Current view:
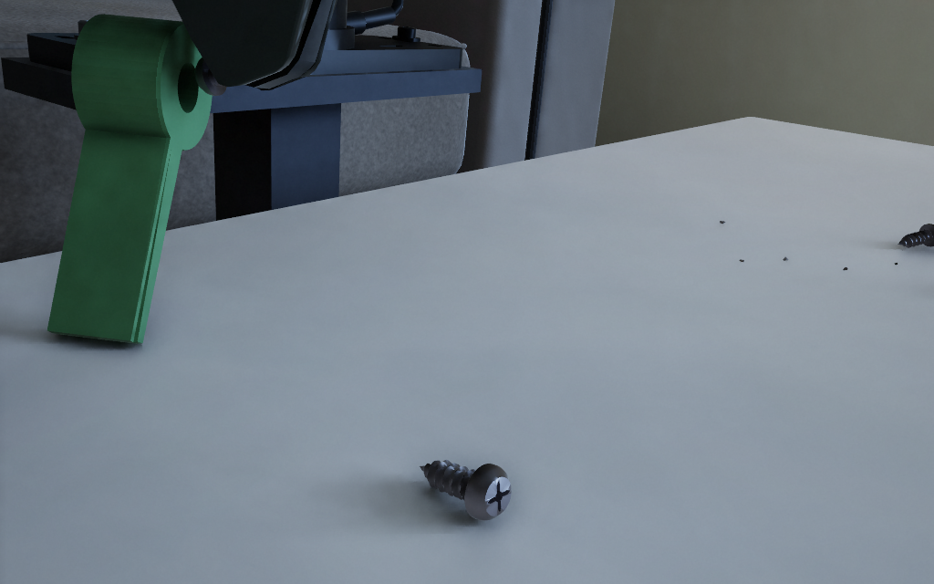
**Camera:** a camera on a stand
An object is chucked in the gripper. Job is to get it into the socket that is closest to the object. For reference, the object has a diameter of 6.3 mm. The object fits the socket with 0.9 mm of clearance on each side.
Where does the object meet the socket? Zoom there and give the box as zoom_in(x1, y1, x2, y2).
zoom_in(120, 20, 260, 160)
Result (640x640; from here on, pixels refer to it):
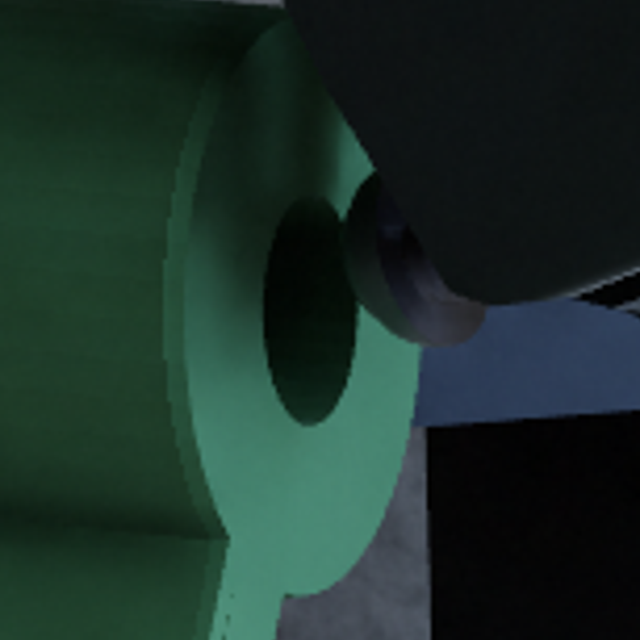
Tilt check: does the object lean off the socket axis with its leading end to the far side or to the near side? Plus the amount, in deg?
14° to the far side
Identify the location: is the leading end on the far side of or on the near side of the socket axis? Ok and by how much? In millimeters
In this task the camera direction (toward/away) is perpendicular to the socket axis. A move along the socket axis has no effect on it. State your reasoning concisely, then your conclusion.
Leading end at (380, 261), socket at (311, 310)
Gap along the axis ≈ 3.2 mm
Pushed straight in, it lands at (289, 252)
Its miss has a component of 23.5 px to the near side
Scale that way ≈ 12.15 px/mm
Offset = 23.5 / 12.15 = 1.9 mm
Answer: 1.9 mm to the near side
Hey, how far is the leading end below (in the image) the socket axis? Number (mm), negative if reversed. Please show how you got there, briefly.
Leading end at (380, 261), socket at (311, 310)
Gap along the axis ≈ 3.2 mm
Pushed straight in, it lands at (289, 252)
Its miss has a component of 55.9 px toward the top of the picture
Scale that way ≈ 29.36 px/mm
Offset = 55.9 / 29.36 = 1.9 mm
Answer: -1.9
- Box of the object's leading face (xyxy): [320, 168, 437, 353]
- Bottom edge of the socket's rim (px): (309, 426)
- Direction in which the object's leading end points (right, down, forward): [-0.94, 0.05, 0.35]
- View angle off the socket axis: 67°
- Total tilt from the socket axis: 19°
